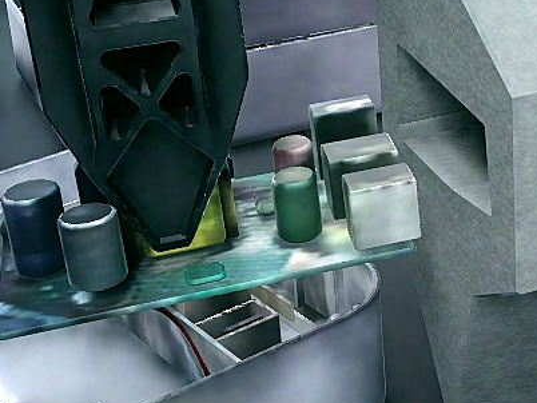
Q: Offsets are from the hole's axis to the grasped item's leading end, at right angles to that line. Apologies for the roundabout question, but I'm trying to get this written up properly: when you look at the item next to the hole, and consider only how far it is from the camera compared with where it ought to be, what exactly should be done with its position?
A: Move it farther from the camera
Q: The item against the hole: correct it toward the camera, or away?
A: away
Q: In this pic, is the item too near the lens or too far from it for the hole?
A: Too near
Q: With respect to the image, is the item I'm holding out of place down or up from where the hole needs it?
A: down
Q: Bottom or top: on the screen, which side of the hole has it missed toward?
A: bottom
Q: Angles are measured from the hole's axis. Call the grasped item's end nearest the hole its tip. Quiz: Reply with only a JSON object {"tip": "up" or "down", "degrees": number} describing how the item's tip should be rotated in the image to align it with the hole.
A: {"tip": "up", "degrees": 2}
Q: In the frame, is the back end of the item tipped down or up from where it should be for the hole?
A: up
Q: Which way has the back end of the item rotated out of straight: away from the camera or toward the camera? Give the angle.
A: Away from the camera, 9°
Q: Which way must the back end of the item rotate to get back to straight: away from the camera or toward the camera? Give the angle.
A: Toward the camera, 9°
